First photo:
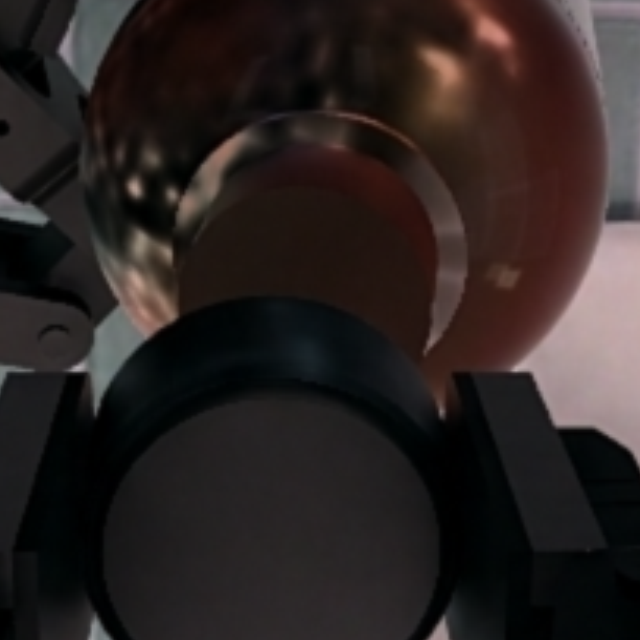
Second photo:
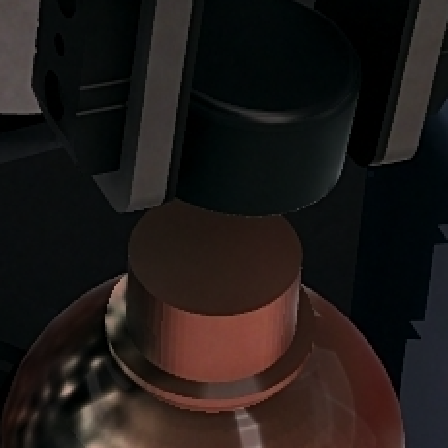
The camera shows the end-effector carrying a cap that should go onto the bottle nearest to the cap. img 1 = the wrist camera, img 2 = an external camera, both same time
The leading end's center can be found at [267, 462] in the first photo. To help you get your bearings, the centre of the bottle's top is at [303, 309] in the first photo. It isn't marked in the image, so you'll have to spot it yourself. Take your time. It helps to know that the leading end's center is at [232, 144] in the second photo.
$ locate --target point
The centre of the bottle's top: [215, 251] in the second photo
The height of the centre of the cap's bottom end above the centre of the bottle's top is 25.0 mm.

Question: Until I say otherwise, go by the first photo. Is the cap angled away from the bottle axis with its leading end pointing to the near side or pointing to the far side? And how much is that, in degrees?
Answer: Far side, 3 degrees
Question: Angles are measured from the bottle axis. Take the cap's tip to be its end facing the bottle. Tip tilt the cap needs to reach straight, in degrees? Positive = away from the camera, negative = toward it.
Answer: -3°
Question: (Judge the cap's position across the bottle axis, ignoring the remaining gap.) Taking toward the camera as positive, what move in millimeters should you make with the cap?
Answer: 4.0 mm
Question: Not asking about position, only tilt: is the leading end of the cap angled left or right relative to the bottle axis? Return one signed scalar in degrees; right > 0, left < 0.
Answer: -7
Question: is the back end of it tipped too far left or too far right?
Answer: right
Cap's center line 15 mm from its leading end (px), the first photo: [271, 546]
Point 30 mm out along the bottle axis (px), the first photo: [264, 446]
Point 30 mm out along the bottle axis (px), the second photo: [224, 97]
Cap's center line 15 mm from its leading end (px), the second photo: [251, 57]
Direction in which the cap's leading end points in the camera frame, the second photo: [-0.20, 0.74, 0.64]
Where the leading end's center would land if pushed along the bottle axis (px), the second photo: [224, 271]
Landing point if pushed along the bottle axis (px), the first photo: [299, 347]
